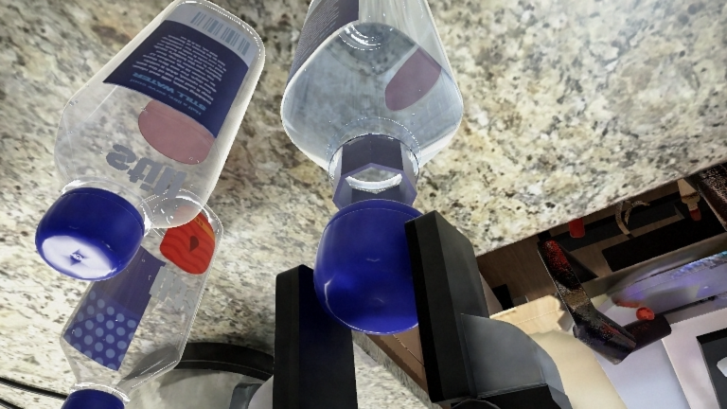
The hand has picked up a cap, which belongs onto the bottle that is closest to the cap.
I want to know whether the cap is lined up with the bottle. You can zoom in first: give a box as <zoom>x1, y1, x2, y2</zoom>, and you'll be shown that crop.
<zoom>260, 80, 510, 330</zoom>
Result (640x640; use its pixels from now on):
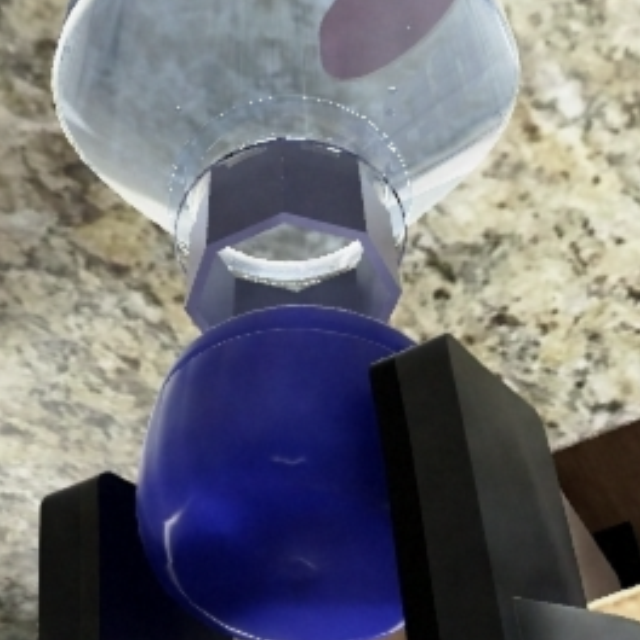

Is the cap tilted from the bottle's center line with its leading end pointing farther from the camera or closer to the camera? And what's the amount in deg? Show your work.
If it were straight, the cap would be seen about 45° from end-on
It's seen about 44° from end-on
Its tail end leans 45 - 44 = 1° closer to the camera, so its leading end points farther from the camera
Answer: farther, 1°

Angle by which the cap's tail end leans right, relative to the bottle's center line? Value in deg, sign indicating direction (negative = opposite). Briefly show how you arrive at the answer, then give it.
Leading end at (310, 414)
20 mm back along its center line: (294, 568)
If it were straight, that would be at (317, 570)
The difference has a component of 23.0 px left
At about 11.07 px/mm, that's 23.0 / 11.07 = 2.1 mm
Its tail end leans asin(2.1 / 20) = 6° that way, so its leading end points right
Answer: -6

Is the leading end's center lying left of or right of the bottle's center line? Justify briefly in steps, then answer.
Leading end at (310, 414), bottle at (292, 301)
Gap along the axis ≈ 24.4 mm
Pushed straight on, it lands at (303, 270)
Its miss has a component of 12.6 px right
Scale that way ≈ 8.26 px/mm
Offset = 12.6 / 8.26 = 1.5 mm
Answer: right

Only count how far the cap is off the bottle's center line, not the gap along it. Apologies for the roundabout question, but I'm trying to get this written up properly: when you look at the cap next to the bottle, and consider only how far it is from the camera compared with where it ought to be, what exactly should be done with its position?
Move it farther from the camera

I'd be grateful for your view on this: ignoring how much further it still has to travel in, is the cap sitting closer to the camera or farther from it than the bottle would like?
closer

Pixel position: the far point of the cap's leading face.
(313, 513)
